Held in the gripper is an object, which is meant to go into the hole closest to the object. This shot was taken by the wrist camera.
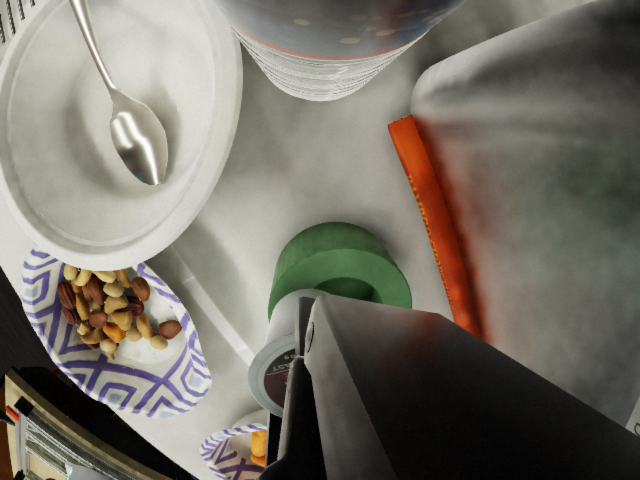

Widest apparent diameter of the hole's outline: 87 px
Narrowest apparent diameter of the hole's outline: 72 px
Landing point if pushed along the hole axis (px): (308, 318)
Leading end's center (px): (308, 319)
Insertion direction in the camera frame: [-0.05, -0.33, 0.94]
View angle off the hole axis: 33.8°
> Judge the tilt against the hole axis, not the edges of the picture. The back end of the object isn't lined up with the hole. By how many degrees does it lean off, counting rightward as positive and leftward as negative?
+2.2°
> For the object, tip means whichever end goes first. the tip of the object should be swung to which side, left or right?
right
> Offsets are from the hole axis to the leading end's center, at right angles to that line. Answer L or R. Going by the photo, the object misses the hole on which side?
L
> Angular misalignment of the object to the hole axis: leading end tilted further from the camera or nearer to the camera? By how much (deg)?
0.5° nearer
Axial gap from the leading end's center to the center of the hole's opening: 1 mm
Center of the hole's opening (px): (341, 316)
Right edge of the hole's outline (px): (384, 310)
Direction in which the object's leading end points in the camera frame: [-0.09, -0.33, 0.94]
